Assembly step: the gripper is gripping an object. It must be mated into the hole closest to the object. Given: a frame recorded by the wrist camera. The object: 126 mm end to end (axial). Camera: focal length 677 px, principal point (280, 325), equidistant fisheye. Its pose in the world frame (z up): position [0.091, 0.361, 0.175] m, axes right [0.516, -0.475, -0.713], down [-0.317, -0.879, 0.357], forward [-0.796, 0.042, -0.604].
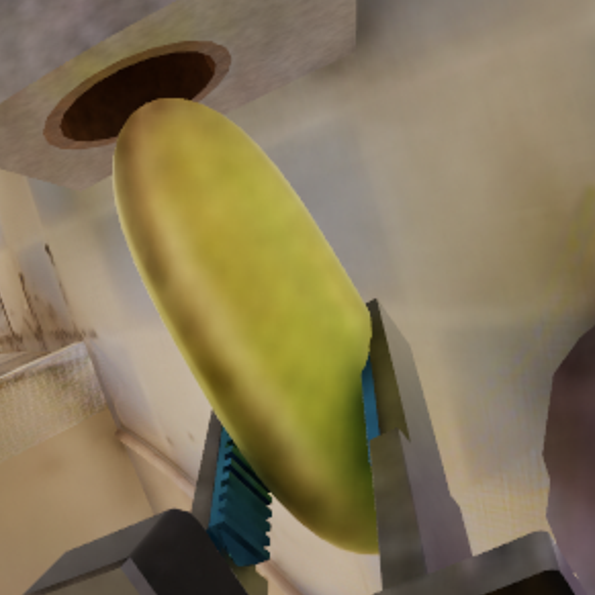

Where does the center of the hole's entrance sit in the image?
(139, 99)
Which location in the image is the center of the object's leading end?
(148, 109)
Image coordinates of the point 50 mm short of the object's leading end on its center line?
(242, 275)
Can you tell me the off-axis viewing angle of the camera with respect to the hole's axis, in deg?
69.0°
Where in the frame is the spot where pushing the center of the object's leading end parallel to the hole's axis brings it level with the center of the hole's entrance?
(142, 98)
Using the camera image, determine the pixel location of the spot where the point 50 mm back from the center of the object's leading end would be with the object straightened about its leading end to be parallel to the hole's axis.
(230, 283)
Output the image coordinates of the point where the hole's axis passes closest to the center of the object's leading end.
(144, 110)
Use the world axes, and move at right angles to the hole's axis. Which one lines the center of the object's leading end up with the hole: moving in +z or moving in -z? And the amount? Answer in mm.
+z, 1.2 mm
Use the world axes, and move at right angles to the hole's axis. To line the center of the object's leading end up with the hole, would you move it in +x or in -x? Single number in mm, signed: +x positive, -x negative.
-0.1
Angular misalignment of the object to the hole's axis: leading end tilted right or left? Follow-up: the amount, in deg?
Left, 3.9°
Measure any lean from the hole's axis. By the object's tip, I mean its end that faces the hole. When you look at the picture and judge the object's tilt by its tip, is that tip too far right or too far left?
The tip is too far left.
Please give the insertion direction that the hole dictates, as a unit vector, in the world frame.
[0.08, 1.00, 0.00]
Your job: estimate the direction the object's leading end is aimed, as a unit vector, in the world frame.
[-0.03, 1.00, 0.01]
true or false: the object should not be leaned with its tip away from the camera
true
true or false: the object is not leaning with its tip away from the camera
false
